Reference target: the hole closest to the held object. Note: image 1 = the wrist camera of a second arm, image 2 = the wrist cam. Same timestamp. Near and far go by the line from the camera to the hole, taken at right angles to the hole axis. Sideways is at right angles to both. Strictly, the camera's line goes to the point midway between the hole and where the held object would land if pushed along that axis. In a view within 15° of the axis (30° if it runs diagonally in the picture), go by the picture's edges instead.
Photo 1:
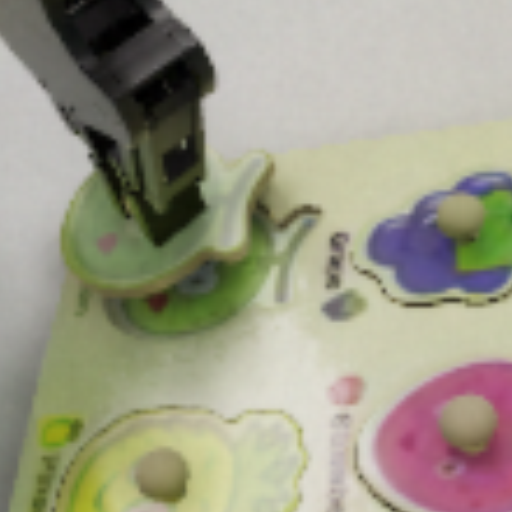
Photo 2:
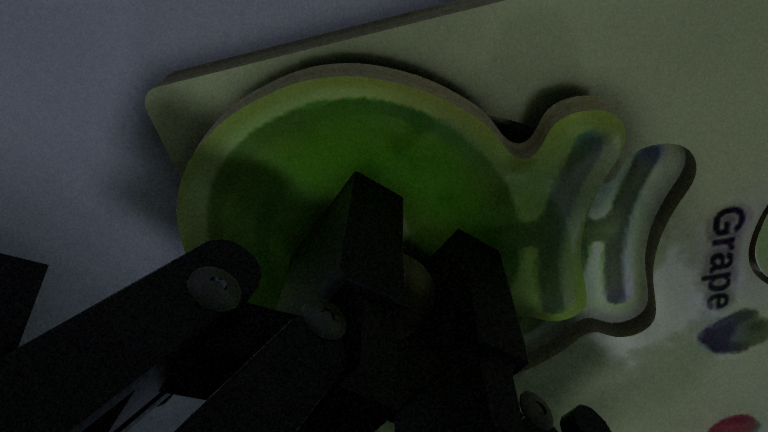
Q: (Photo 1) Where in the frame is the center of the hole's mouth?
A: [212, 259]
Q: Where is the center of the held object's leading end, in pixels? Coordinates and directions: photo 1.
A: [170, 214]
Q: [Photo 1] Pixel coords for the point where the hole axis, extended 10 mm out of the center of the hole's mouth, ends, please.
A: [200, 232]
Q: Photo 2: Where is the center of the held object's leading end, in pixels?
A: [403, 229]
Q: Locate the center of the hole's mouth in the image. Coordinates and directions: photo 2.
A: [495, 264]
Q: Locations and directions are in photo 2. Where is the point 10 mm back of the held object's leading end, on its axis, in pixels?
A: [403, 277]
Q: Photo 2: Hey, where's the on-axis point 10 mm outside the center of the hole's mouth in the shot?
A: [504, 305]
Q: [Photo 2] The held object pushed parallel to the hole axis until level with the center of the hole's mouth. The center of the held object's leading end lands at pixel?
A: [404, 207]
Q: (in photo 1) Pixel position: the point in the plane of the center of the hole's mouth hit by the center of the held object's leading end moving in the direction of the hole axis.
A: [177, 230]
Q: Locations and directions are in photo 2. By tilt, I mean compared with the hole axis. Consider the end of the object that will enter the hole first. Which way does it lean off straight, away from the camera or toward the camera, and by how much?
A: Toward the camera, 6°
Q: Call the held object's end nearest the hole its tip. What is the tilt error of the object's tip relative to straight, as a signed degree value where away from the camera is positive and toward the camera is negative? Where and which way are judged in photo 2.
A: -6°
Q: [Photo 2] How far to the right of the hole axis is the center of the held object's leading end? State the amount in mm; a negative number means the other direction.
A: -13.5
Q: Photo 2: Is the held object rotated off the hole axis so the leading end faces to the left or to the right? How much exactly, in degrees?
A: 0°
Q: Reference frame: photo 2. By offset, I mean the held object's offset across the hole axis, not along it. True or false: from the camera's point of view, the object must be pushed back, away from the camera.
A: True
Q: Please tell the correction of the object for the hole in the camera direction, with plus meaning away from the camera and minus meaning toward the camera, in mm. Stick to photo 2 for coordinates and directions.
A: +12.7 mm
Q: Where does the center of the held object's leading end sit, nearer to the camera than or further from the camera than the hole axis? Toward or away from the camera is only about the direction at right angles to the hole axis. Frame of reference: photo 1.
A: Further
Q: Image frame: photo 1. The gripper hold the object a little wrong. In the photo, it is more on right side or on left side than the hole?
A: Left side
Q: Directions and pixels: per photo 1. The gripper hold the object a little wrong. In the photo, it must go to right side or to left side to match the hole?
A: Right side
